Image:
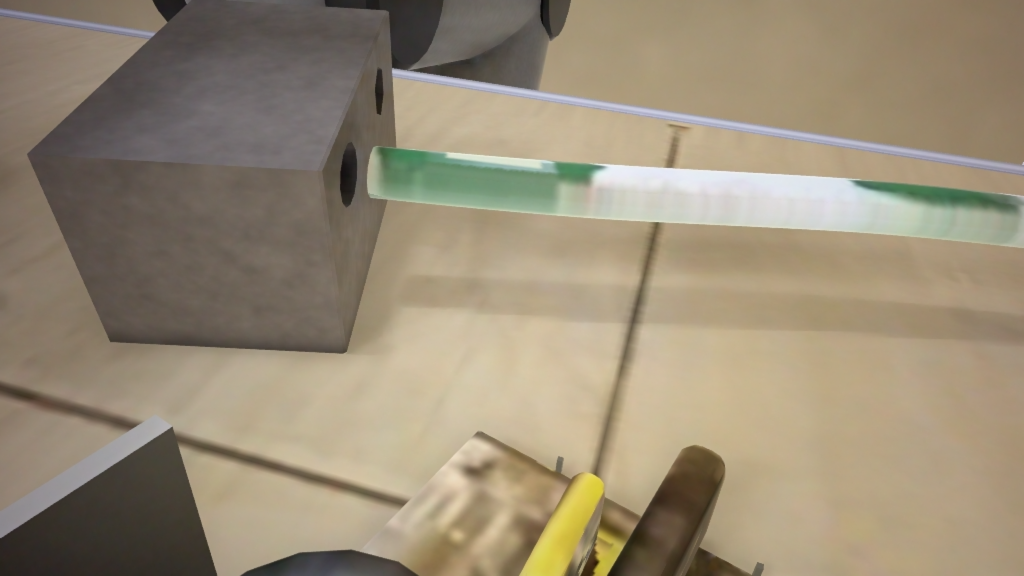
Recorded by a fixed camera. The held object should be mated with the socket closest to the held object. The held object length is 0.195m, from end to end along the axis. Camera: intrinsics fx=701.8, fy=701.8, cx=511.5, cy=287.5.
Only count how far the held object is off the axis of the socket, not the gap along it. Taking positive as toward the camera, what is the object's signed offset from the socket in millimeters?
-6 mm

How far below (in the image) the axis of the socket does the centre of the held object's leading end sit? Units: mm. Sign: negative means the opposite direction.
-1

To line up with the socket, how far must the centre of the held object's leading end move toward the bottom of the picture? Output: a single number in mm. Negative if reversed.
1

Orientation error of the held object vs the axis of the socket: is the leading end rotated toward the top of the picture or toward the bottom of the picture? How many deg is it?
1° up
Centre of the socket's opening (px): (349, 175)
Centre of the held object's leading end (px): (372, 171)
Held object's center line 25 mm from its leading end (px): (512, 183)
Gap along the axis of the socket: 3 mm
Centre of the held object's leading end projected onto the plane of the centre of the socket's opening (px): (355, 170)
